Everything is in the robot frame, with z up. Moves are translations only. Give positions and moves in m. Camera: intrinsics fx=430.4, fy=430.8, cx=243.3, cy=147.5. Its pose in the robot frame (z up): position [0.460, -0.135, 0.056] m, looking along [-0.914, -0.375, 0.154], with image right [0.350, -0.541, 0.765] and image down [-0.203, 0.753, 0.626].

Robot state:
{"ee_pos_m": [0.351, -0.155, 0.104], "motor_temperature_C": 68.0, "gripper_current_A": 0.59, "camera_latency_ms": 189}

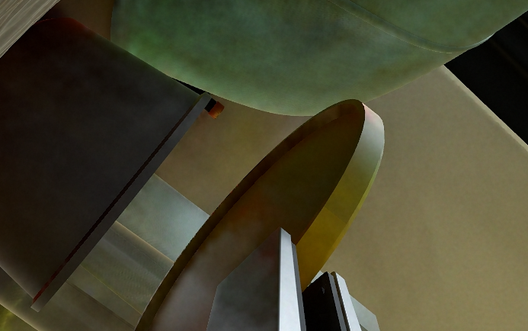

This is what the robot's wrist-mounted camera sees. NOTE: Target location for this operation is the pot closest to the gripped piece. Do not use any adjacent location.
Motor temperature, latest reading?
68.0 C

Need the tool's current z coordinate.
0.104 m
